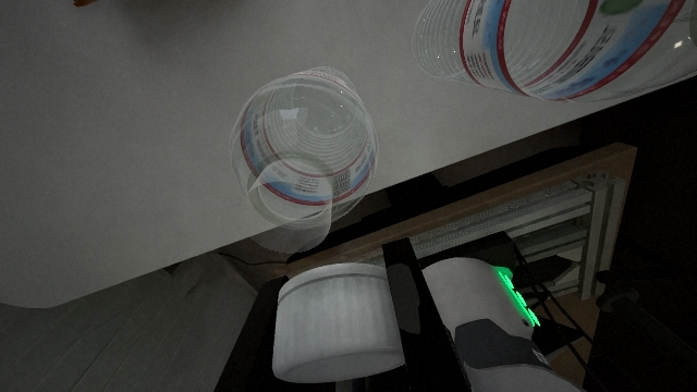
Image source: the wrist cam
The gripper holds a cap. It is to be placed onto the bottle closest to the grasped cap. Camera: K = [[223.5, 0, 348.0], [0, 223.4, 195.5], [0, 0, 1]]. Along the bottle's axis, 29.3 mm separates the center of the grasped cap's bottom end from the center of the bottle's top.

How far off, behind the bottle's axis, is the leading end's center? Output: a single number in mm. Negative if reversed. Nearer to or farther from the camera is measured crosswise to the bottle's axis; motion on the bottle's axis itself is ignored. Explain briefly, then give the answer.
Leading end at (340, 294), bottle at (294, 195)
Gap along the axis ≈ 29.3 mm
Pushed straight on, it lands at (340, 219)
Its miss has a component of 17.6 px away from the viewer
Scale that way ≈ 2.44 px/mm
Offset = 17.6 / 2.44 = 7.2 mm
=> 7.2
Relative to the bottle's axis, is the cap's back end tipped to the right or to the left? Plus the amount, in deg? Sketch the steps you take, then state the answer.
Leading end at (340, 294)
10 mm back along its center line: (345, 343)
If it were straight, that would be at (340, 339)
The difference has a component of 5.9 px to the right
At about 4.86 px/mm, that's 5.9 / 4.86 = 1.2 mm
Its back end leans asin(1.2 / 10) = 7° that way, so its leading end points to the left
=> 7 degrees right
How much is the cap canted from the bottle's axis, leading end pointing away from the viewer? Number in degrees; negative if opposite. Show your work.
Leading end at (340, 294)
10 mm back along its center line: (345, 343)
If it were straight, that would be at (340, 339)
The difference has a component of 4.6 px away from the viewer
At about 2.64 px/mm, that's 4.6 / 2.64 = 1.7 mm
Its back end leans asin(1.7 / 10) = 10° that way, so its leading end points toward the viewer
=> -10
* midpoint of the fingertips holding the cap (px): (349, 289)
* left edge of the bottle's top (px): (246, 188)
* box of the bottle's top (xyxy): [247, 151, 340, 230]
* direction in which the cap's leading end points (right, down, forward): [-0.12, -0.68, 0.73]
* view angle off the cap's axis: 67 degrees
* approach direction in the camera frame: [-0.03, -0.52, 0.85]
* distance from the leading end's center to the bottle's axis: 17.7 mm
